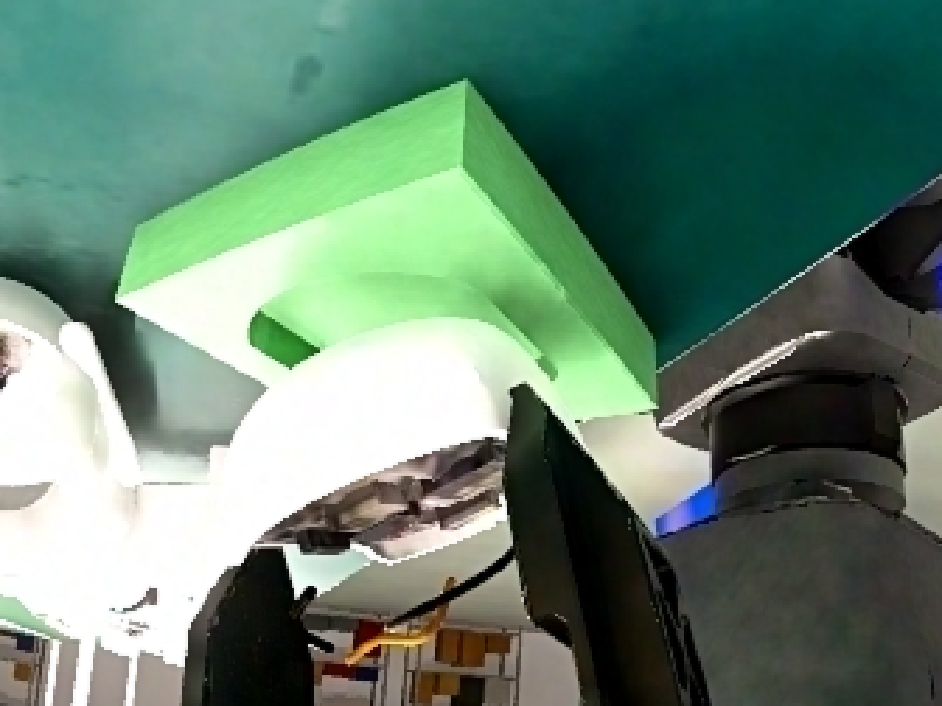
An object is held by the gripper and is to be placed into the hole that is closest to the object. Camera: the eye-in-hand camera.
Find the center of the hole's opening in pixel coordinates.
(404, 357)
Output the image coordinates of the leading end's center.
(380, 393)
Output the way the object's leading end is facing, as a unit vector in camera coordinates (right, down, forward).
[-0.33, -0.90, 0.30]
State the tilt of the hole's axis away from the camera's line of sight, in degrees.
64°
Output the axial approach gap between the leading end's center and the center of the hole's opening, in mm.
21 mm
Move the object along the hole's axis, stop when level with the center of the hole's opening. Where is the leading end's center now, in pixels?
(389, 308)
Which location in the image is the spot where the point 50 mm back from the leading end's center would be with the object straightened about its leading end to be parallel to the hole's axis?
(356, 623)
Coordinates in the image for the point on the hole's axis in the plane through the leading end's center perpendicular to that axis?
(396, 434)
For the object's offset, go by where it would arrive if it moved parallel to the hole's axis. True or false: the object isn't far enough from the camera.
True
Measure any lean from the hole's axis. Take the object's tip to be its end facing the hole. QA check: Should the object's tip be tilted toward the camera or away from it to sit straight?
The tip should be tilted 2° toward the camera.
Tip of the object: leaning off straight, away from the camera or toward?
Away
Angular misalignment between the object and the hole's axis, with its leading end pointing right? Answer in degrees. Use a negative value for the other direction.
-24
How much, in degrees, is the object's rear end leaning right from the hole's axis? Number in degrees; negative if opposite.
24
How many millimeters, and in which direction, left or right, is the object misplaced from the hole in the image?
5 mm, left
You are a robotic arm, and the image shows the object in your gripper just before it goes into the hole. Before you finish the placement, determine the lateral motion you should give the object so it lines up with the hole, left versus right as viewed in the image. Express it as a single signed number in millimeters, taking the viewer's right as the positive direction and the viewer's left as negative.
+5 mm
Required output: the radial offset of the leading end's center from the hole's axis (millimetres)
25 mm
